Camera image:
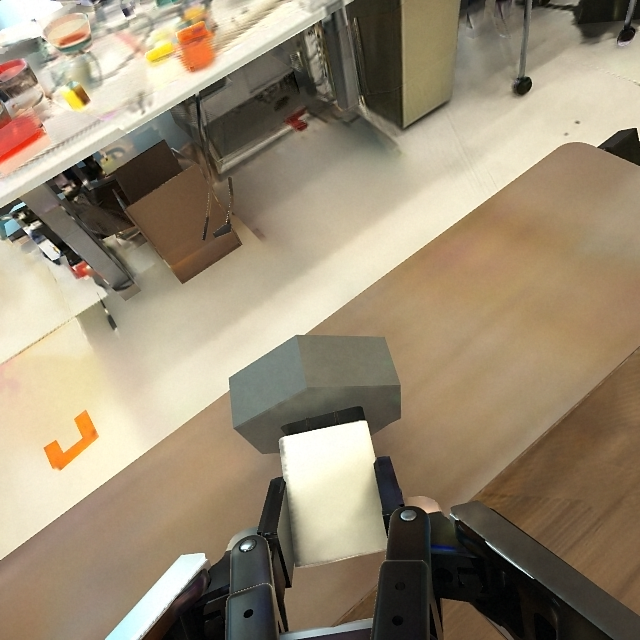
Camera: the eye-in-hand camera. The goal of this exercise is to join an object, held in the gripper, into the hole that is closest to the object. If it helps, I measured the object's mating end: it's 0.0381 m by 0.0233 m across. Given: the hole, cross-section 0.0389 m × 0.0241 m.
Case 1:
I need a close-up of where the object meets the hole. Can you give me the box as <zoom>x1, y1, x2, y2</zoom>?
<zoom>170, 330, 410, 570</zoom>
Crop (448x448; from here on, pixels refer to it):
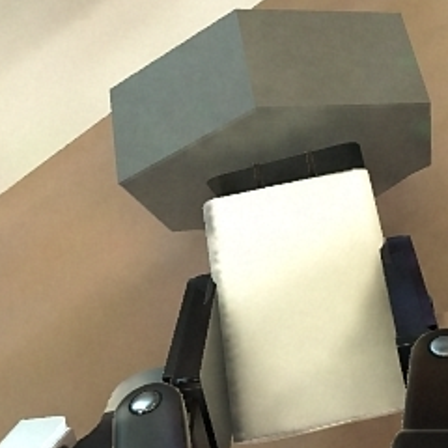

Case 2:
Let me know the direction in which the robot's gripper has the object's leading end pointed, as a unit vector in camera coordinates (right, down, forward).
[-0.18, -0.84, 0.51]

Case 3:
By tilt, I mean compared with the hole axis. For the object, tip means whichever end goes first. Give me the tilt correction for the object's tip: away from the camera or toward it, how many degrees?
Away from the camera, 3°

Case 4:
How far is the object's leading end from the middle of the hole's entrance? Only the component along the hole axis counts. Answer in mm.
0.4 mm

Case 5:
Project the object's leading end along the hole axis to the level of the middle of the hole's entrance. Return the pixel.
[282, 158]

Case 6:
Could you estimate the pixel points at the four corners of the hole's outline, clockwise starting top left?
[203, 179], [358, 139], [366, 171], [225, 207]

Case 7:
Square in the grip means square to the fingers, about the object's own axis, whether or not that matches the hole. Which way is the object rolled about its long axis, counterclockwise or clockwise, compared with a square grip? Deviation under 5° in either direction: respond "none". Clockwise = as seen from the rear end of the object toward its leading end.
none

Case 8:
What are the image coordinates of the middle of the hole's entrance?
[288, 175]

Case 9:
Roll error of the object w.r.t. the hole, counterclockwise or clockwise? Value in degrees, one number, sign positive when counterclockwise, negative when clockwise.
-2

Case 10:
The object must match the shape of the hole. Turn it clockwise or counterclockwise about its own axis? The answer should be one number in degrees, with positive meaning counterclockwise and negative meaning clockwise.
2

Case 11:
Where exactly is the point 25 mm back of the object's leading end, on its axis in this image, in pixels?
[302, 266]

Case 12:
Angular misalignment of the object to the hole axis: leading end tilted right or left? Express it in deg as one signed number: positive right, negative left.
1

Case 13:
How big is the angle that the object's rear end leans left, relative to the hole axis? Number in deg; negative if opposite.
1

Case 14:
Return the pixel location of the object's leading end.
[282, 160]

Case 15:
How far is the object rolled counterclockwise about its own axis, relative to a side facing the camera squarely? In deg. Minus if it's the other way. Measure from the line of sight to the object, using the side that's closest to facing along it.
4

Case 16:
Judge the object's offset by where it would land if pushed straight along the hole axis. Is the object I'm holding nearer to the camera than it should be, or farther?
It's nearer than it should be.

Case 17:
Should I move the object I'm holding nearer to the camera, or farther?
I should move it farther.

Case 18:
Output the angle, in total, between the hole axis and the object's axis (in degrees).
3
